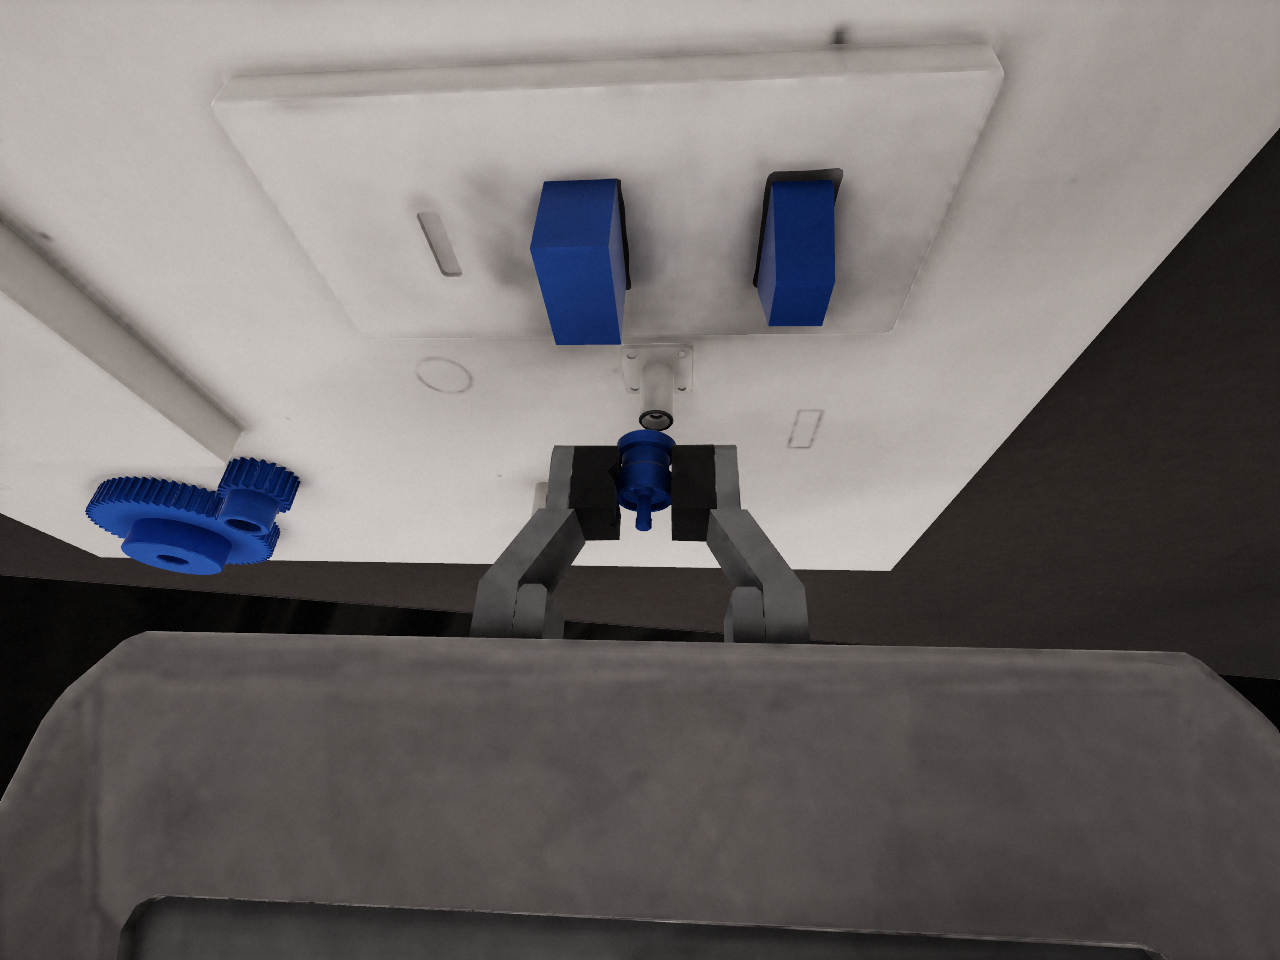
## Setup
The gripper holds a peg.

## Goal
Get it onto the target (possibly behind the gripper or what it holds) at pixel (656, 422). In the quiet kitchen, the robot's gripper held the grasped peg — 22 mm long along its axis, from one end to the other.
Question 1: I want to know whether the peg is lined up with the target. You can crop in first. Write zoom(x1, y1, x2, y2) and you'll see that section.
zoom(560, 370, 760, 570)
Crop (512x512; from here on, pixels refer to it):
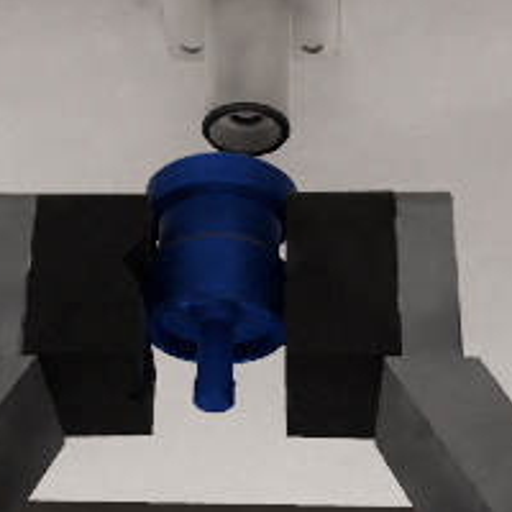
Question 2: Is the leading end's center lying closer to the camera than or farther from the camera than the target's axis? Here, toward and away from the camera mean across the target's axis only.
farther
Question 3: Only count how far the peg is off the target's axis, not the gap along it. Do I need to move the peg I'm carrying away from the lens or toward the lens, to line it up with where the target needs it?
I need to move it toward the lens.
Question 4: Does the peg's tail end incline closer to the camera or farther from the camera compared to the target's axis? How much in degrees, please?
0°
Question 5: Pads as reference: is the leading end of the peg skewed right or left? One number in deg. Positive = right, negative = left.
0
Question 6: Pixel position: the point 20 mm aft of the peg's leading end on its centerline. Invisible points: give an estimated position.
(215, 382)
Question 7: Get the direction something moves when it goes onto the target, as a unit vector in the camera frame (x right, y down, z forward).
[0.04, -0.87, 0.49]
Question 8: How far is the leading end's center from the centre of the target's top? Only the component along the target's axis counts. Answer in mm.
4.2 mm
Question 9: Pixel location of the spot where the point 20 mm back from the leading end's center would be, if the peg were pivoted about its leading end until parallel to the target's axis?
(213, 383)
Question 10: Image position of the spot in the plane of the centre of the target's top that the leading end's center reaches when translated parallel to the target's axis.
(223, 156)
